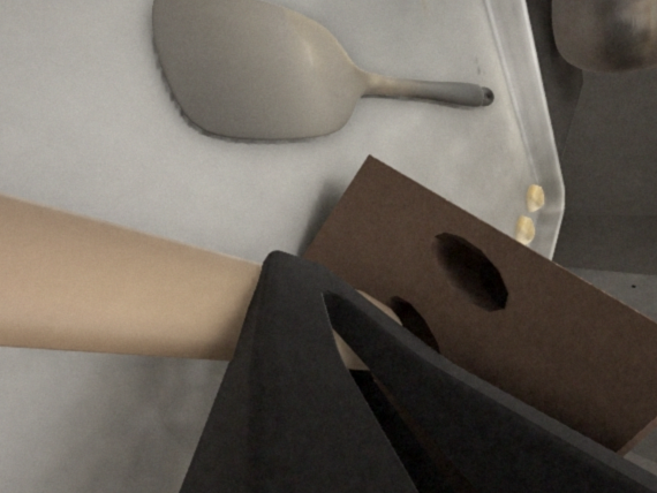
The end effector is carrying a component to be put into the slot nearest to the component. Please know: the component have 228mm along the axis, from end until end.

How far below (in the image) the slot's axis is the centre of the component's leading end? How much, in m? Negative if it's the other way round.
-0.001
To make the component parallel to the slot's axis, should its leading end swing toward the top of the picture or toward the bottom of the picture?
up
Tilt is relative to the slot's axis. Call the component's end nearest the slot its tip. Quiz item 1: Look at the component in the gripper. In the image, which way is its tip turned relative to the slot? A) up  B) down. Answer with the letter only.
B
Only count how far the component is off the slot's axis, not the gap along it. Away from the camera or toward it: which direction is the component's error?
Away from the camera.
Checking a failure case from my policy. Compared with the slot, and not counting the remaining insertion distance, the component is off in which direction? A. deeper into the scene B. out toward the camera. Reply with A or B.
A
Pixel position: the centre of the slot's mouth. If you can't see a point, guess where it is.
[410, 335]
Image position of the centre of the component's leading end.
[390, 330]
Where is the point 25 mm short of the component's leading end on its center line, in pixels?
[317, 317]
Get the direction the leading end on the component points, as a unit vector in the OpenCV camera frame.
[0.69, 0.34, 0.64]
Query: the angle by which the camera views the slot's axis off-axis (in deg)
34.3
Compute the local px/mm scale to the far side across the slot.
3.1
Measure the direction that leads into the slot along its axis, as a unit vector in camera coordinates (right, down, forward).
[0.69, 0.31, 0.65]
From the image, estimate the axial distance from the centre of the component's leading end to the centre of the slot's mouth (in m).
0.007
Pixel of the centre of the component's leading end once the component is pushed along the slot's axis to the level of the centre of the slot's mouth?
[405, 332]
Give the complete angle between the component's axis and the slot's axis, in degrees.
1.5
